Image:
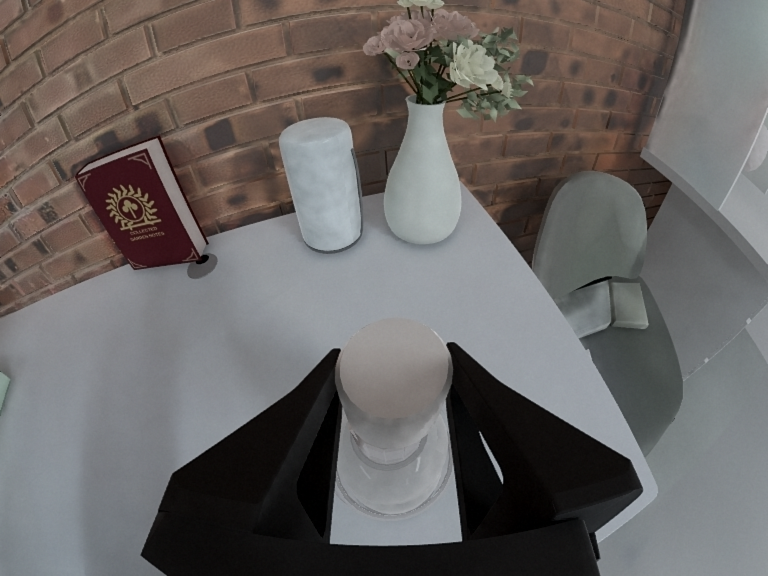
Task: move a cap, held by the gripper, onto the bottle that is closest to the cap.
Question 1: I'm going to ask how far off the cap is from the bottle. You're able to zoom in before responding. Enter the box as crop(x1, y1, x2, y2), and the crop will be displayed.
crop(320, 340, 510, 530)
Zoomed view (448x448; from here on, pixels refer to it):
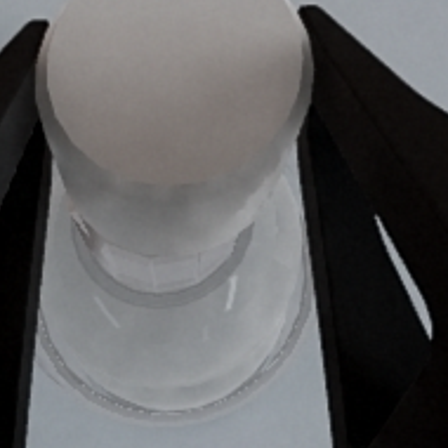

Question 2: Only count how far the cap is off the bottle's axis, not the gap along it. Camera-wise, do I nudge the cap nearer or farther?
nearer

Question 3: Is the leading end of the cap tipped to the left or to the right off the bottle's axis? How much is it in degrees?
1 deg left

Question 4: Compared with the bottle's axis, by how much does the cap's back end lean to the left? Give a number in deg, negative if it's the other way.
-1

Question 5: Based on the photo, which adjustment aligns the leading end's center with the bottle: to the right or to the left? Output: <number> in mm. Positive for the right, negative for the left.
-2.9
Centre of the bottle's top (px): (157, 174)
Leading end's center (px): (173, 141)
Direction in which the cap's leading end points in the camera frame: [0.02, 0.64, 0.77]
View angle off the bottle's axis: 18 deg
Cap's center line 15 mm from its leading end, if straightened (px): (171, 104)
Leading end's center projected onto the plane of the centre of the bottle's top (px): (174, 164)
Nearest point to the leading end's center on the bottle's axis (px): (155, 152)
